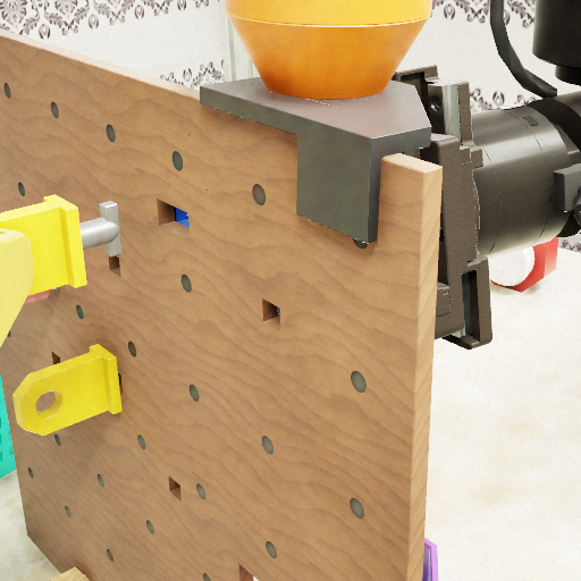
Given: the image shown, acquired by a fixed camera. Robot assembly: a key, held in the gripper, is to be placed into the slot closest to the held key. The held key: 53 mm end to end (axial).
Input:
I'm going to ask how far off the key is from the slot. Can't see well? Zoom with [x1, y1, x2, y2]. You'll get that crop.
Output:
[0, 120, 250, 370]
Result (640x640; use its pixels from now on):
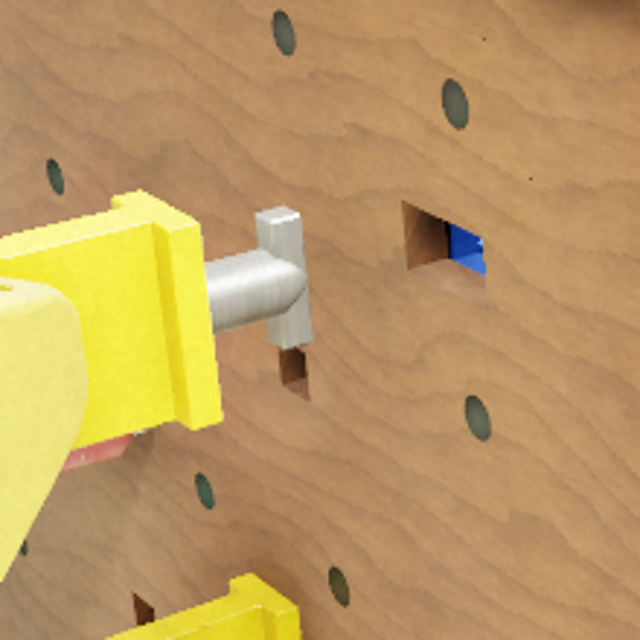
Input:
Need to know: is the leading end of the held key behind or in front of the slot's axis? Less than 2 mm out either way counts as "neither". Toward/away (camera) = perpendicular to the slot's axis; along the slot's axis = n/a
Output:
neither
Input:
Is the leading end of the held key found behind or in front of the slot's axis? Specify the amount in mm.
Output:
In front, 0.8 mm
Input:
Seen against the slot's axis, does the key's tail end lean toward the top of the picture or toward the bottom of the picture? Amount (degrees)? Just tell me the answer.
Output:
0 degrees
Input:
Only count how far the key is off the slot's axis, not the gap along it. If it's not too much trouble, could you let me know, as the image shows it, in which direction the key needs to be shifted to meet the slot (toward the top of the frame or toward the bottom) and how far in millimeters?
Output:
Toward the bottom of the frame, 2.3 mm
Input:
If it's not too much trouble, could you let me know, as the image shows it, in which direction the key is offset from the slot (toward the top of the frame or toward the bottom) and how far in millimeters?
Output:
Toward the top of the frame, 2.3 mm
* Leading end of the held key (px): [299, 274]
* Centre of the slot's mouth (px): [444, 254]
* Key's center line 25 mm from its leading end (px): [99, 328]
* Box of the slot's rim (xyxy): [402, 200, 487, 309]
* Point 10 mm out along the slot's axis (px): [372, 274]
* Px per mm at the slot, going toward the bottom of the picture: 8.3
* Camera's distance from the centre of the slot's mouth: 30.5 cm
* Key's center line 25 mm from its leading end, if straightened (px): [100, 329]
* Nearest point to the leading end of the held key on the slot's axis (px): [302, 294]
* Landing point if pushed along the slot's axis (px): [442, 234]
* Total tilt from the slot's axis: 1 degree
